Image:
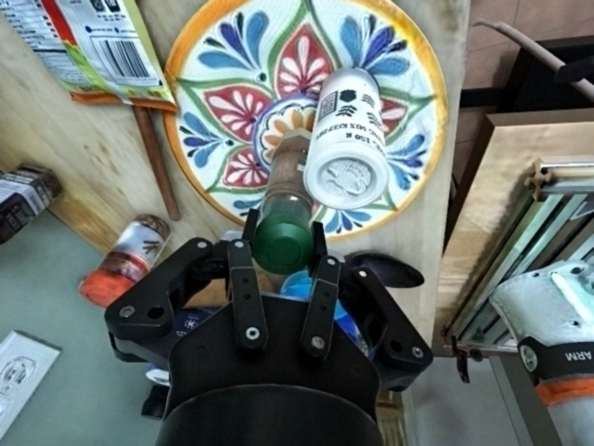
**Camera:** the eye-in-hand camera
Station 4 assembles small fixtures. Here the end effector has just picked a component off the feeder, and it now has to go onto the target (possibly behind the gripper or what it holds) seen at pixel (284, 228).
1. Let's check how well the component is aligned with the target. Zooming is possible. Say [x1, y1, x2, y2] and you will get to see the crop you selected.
[230, 180, 330, 280]
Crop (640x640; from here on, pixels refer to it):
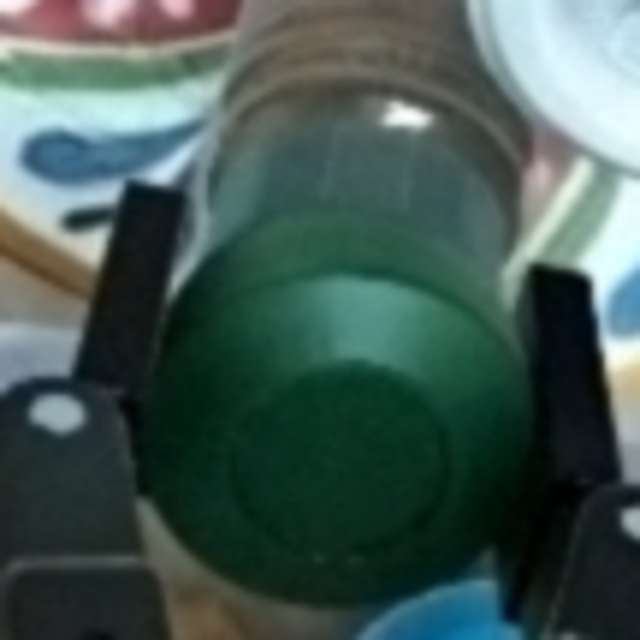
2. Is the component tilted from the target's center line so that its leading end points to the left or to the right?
Left
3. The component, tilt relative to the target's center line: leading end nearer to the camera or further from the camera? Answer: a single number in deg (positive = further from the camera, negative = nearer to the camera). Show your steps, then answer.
If it were straight, the component would be seen about 49° from end-on
It's seen about 31° from end-on
Its tail end leans 49 - 31 = 18° nearer to the camera, so its leading end points further from the camera
Final answer: 18
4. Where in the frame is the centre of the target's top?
(344, 311)
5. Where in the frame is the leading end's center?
(337, 372)
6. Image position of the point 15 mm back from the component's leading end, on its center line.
(340, 450)
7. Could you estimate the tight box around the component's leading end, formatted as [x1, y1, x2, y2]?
[153, 206, 520, 523]
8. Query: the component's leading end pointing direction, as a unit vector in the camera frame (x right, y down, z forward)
[-0.06, -0.47, 0.88]
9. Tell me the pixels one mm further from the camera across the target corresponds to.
6.1
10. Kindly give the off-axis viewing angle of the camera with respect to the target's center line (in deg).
47 degrees
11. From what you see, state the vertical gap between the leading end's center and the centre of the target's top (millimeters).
9.1 mm
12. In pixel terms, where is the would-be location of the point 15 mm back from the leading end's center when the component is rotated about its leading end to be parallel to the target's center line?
(318, 482)
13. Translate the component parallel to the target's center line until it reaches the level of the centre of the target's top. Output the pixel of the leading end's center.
(348, 311)
